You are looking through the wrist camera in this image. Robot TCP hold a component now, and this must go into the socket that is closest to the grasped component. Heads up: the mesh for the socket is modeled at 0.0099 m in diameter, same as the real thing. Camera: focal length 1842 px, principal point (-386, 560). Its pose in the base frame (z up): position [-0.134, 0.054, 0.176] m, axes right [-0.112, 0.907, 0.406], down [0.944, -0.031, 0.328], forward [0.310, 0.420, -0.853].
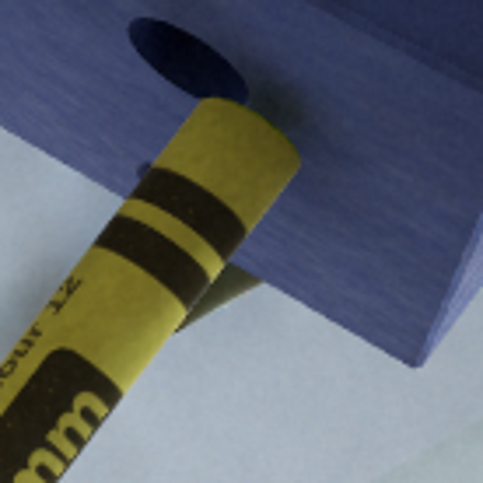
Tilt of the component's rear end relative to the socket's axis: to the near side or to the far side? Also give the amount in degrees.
2° to the far side
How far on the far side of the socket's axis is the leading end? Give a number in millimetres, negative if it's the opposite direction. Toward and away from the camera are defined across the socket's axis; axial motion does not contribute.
-2.4
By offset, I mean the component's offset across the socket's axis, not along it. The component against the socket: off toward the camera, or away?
toward the camera
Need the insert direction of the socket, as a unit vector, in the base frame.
[-0.84, 0.55, 0.00]
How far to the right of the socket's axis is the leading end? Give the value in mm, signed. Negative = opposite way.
6.3
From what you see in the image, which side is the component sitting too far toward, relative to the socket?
The right
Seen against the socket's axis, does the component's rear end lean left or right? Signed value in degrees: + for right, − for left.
-1
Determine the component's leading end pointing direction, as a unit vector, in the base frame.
[-0.84, 0.54, 0.04]
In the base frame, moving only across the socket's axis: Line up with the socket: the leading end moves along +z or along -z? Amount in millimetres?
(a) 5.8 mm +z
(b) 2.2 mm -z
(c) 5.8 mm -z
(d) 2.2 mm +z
c
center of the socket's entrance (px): (187, 63)
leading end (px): (252, 130)
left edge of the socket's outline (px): (128, 24)
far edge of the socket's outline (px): (173, 84)
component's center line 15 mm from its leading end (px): (117, 307)
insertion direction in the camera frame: [0.59, -0.81, -0.03]
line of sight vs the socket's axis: 70°
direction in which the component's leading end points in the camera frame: [0.60, -0.80, -0.07]
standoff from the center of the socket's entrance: 2.2 mm
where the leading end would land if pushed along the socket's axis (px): (271, 104)
